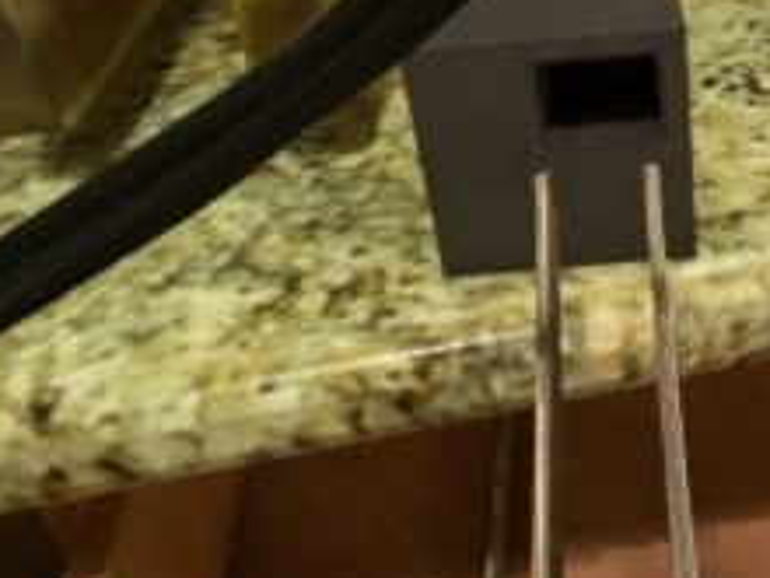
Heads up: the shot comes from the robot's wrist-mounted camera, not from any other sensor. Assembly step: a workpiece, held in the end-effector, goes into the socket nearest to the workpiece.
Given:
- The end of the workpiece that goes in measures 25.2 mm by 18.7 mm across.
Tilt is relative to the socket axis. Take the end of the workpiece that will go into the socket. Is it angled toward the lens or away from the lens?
Toward the lens

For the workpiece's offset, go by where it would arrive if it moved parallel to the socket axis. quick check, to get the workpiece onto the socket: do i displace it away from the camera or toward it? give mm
toward the camera, 6.5 mm

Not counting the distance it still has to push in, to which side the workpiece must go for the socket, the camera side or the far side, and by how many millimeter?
To the camera side, 6.5 mm.
